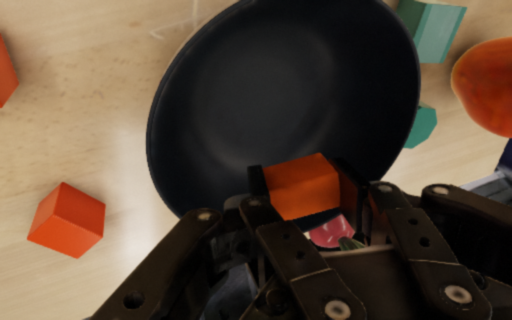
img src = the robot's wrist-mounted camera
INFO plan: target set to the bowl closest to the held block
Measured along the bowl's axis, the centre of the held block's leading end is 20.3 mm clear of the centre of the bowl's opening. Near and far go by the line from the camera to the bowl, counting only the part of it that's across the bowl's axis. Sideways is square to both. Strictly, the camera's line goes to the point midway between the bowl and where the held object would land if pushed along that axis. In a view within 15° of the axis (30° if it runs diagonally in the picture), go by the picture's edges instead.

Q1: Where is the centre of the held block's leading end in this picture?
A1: (290, 176)
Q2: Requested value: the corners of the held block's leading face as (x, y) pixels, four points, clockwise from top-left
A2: (253, 169), (320, 151), (326, 182), (262, 200)
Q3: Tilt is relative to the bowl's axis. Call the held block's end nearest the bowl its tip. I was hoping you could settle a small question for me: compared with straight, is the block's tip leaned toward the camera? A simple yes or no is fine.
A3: No
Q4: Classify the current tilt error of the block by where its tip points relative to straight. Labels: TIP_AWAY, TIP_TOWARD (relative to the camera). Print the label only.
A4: TIP_AWAY
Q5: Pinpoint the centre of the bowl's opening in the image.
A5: (296, 144)
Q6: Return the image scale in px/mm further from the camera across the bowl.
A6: 1.3
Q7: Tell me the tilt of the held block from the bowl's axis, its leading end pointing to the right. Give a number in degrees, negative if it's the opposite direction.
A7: 0.9
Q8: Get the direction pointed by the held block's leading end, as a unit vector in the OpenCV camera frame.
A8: [-0.10, -0.33, 0.94]
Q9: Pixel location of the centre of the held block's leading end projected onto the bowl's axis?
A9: (311, 163)
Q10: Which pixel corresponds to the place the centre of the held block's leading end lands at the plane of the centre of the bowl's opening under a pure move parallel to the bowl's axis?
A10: (277, 156)
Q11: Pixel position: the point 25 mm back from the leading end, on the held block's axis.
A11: (301, 196)
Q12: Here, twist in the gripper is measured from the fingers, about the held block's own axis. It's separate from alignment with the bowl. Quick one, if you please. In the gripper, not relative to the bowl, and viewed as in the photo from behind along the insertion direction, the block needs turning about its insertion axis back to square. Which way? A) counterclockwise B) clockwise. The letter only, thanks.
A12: B
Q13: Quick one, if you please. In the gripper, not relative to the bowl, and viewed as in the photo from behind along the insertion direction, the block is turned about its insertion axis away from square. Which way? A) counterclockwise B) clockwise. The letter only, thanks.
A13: A
